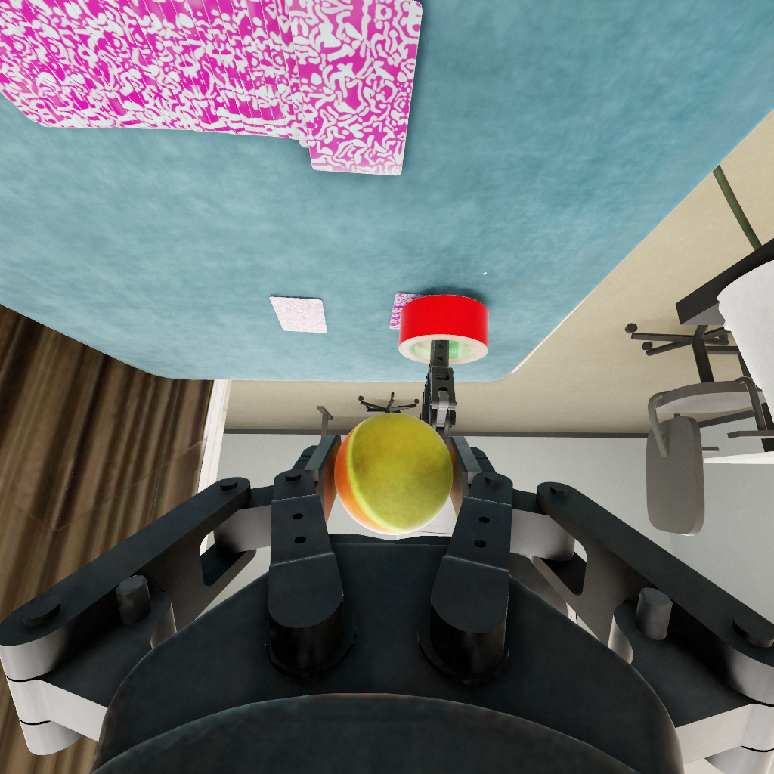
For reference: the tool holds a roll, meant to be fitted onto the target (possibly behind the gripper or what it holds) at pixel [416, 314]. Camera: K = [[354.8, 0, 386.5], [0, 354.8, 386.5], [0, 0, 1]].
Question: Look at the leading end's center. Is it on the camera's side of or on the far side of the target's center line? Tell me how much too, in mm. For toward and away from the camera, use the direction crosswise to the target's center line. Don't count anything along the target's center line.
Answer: Hard to tell from this view: probably between 14.0 mm to the camera's side and 3.0 mm to the camera's side. I'd look again from closer, or from another side.

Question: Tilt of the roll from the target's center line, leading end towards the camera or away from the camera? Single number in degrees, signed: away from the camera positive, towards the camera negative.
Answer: -2.7

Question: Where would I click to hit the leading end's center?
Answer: (443,315)

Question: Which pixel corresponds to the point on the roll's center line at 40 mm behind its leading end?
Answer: (442,347)

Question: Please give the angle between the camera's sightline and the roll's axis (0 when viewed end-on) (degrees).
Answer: 65.1°

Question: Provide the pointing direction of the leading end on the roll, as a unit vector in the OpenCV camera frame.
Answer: [0.08, -0.97, 0.23]

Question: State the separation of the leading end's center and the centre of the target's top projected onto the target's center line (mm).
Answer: 7.0 mm

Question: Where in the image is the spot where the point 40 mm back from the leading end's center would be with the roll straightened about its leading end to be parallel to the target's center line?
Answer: (444,346)

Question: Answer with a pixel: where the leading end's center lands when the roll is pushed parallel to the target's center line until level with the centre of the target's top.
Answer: (443,309)
